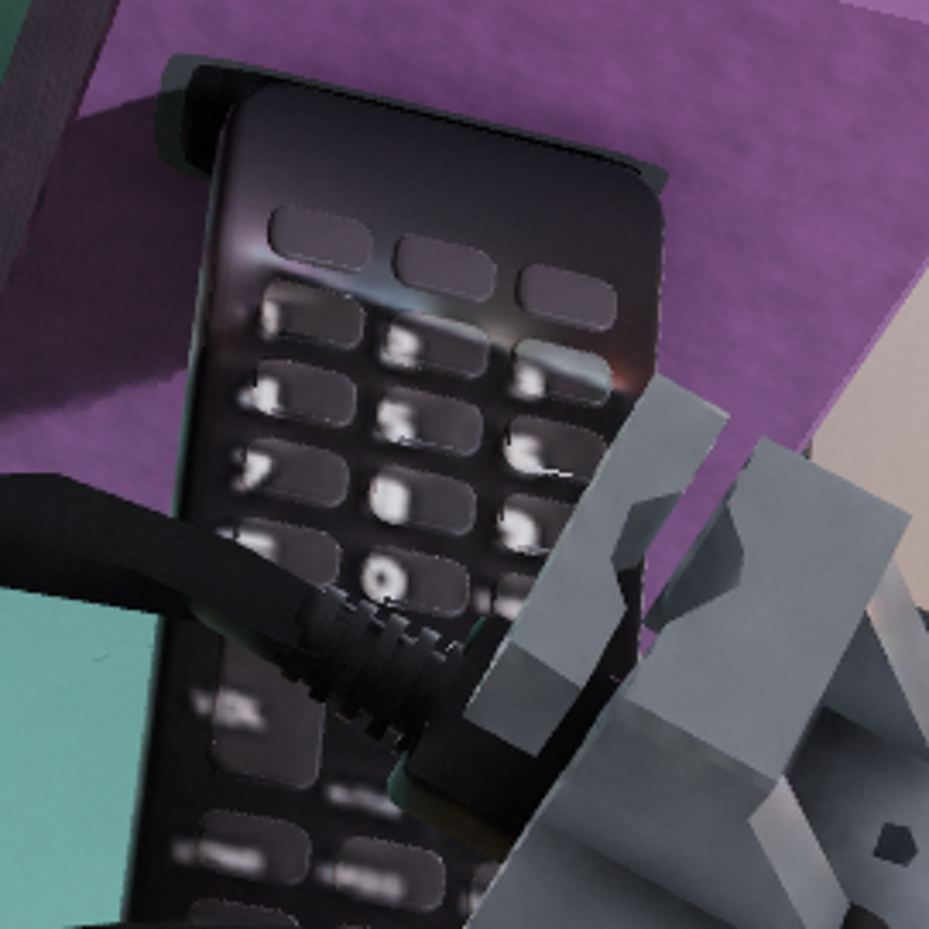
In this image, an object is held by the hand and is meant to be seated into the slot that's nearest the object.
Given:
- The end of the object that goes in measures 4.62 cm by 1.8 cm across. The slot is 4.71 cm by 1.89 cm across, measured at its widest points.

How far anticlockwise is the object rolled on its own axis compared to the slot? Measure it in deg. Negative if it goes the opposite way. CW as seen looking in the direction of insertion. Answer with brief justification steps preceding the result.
Across its leading end, its midline runs from [237, 113] to [627, 209]
Matched to the slot, that would run from [236, 115] to [628, 207]
So it's rolled about 1° clockwise
Answer: -1

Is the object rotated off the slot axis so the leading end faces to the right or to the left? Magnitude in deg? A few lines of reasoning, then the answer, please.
Leading end at [434, 162]
50 mm back along its center line: [394, 581]
If it were straight, that would be at [395, 579]
The difference has a component of 0.9 px to the left
At about 10.4 px/mm, that's 0.9 / 10.4 = 0.1 mm
Its back end leans asin(0.1 / 50) = 0° that way
Answer: 0°

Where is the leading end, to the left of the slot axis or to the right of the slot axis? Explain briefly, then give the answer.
Leading end at [434, 162], slot at [400, 164]
Gap along the axis ≈ 0.1 mm
Pushed straight in, it lands at [434, 161]
Its miss has a component of 33.9 px to the right
Scale that way ≈ 9.8 px/mm
Offset = 33.9 / 9.8 = 3.5 mm
Answer: Right

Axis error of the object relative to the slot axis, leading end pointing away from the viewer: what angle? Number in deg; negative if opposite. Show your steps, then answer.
If it were straight, the object would be seen about 54° from end-on
It's seen about 54° from end-on
Its back end leans 54 - 54 = 0°
Answer: 0

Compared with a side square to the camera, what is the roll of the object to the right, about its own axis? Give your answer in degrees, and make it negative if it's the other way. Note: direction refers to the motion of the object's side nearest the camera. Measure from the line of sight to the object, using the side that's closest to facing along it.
14

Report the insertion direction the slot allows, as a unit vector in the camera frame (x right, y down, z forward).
[0.03, -0.84, 0.54]

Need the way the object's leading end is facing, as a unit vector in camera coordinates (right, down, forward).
[0.03, -0.84, 0.54]
